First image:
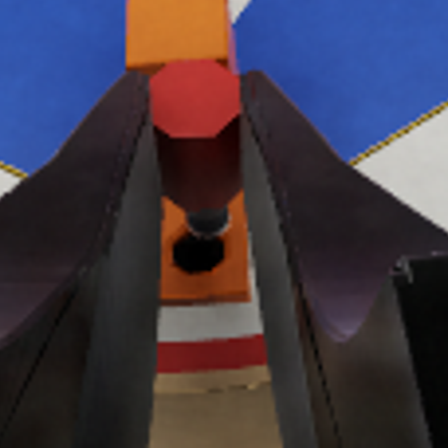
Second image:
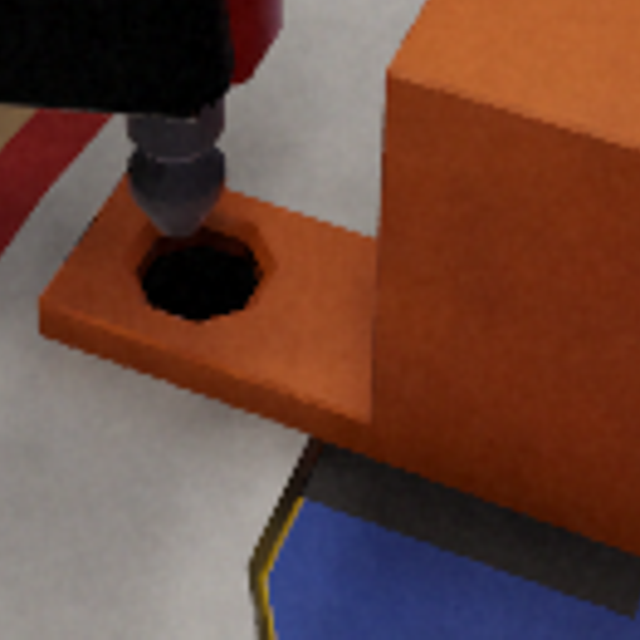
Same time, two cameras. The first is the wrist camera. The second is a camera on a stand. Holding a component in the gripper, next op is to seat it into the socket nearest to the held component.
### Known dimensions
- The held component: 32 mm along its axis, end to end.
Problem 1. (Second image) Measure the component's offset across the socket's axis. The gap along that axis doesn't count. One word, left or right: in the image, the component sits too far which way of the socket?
left

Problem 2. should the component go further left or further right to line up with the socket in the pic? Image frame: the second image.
further right

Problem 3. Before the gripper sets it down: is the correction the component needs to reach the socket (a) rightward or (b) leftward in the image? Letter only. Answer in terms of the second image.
a

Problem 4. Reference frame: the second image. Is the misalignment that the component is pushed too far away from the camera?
No

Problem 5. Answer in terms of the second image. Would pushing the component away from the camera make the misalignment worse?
No

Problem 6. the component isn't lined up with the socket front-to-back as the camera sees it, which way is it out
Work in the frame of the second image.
forward, toward the camera
